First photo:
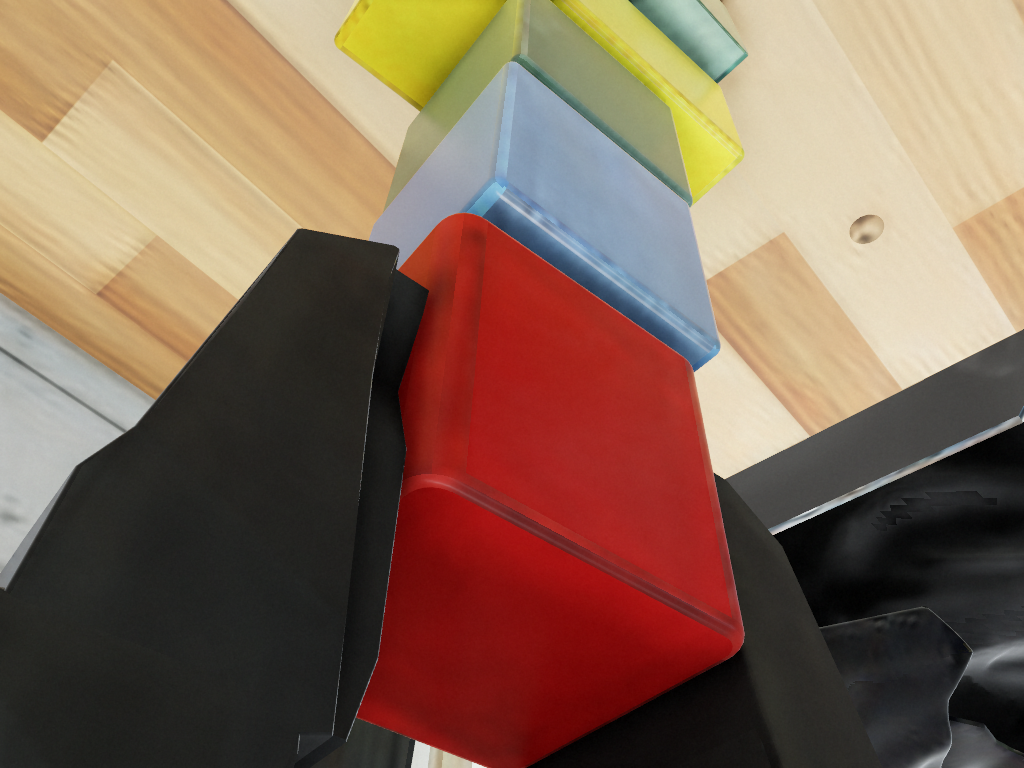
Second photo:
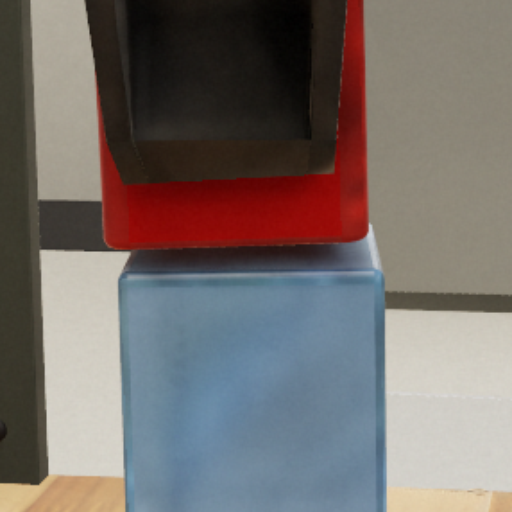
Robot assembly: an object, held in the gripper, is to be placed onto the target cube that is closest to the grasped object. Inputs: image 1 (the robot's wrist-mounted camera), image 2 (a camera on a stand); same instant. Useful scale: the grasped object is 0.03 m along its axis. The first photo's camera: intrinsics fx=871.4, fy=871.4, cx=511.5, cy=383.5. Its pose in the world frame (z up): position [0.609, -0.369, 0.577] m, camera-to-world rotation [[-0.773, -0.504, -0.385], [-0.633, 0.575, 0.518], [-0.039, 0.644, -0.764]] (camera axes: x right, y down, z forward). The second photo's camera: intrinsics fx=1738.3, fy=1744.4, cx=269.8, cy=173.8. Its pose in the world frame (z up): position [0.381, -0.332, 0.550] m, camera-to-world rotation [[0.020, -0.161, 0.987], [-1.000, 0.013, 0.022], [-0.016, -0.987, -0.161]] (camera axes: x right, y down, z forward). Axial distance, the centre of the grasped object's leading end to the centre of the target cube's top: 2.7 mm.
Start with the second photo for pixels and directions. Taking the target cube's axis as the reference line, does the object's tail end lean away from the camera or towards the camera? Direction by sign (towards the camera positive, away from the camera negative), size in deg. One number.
1.4

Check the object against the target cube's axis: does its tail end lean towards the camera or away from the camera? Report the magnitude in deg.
Towards, 1.4°

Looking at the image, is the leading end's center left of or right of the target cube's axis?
Left

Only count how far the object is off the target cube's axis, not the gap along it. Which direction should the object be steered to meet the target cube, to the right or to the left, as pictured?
It should be steered to the right.

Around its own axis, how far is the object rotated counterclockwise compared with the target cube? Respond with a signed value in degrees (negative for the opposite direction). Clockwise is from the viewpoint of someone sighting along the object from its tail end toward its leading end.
0.7

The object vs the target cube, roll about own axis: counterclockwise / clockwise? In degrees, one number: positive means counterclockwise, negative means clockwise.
0.7

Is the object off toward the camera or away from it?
away
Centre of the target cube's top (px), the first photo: (520, 363)
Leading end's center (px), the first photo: (493, 381)
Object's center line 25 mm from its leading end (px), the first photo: (478, 597)
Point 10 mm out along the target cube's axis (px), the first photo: (516, 431)
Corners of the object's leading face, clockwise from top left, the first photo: (458, 194), (706, 368), (517, 516), (288, 392)
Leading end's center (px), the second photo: (239, 219)
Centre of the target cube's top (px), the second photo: (254, 245)
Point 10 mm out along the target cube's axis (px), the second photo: (252, 158)
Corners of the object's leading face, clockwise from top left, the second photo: (125, 197), (358, 190), (370, 244), (101, 252)
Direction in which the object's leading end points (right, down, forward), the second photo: [0.03, 0.98, 0.19]
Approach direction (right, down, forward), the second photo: [0.02, 0.99, 0.16]
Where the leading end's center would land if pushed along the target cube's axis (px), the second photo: (239, 241)
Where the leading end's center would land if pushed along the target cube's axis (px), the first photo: (494, 364)
